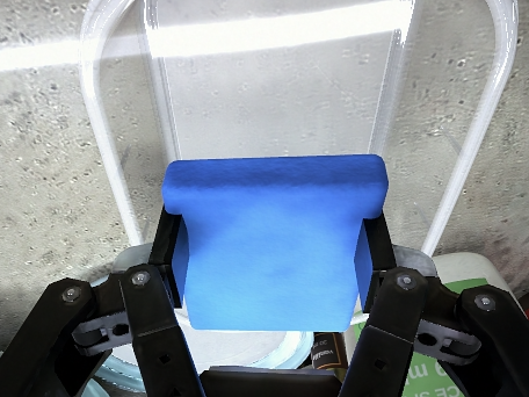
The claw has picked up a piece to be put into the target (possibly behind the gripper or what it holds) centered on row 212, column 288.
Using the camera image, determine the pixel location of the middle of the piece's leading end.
(269, 240)
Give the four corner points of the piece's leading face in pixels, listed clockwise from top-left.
(168, 148), (380, 151), (343, 306), (196, 299)
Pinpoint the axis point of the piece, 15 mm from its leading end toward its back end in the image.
(268, 271)
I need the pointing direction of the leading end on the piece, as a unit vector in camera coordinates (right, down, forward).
[0.08, -0.74, 0.67]
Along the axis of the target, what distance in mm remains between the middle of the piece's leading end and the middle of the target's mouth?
5.1 mm
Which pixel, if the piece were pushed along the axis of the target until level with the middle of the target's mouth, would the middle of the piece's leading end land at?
(268, 230)
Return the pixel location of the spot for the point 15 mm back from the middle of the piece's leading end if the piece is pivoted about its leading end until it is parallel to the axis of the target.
(273, 271)
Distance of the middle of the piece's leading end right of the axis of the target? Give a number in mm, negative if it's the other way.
-8.3
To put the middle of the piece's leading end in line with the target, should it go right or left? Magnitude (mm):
Right, 8.3 mm
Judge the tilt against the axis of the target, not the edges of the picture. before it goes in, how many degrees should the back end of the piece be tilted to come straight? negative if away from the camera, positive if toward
-2°
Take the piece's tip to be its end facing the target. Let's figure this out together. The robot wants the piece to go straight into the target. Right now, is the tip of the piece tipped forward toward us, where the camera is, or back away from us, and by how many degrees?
Back away from us, 2 degrees.
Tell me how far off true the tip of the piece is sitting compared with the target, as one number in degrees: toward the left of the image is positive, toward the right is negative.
-6°
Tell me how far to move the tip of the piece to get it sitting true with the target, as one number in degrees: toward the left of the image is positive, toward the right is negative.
6°
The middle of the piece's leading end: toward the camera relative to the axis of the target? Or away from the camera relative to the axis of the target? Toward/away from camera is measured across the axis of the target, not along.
Away
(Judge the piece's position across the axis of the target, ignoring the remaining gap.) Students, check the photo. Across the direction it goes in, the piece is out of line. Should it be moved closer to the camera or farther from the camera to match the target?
Closer
